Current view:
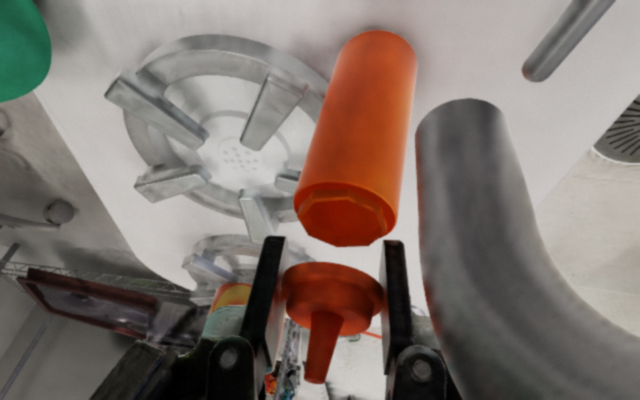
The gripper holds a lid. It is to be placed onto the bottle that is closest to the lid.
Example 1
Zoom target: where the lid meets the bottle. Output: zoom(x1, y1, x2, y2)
zoom(150, 70, 480, 400)
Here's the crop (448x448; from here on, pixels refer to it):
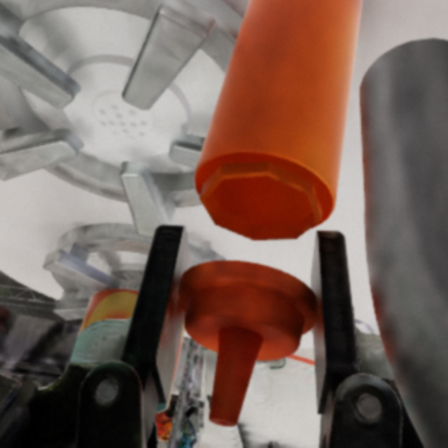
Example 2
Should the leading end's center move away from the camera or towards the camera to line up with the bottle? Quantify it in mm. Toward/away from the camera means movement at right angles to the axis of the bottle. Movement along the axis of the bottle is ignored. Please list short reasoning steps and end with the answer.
Leading end at (248, 293), bottle at (259, 209)
Gap along the axis ≈ 13.4 mm
Pushed straight on, it lands at (255, 247)
Its miss has a component of 38.2 px away from the camera
Scale that way ≈ 2.1 px/mm
Offset = 38.2 / 2.1 = 18.2 mm
So: Towards, 18.2 mm
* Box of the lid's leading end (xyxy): [180, 257, 318, 323]
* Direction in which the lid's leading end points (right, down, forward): [0.15, -0.77, 0.62]
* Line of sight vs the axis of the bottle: 56°
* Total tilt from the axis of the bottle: 1°
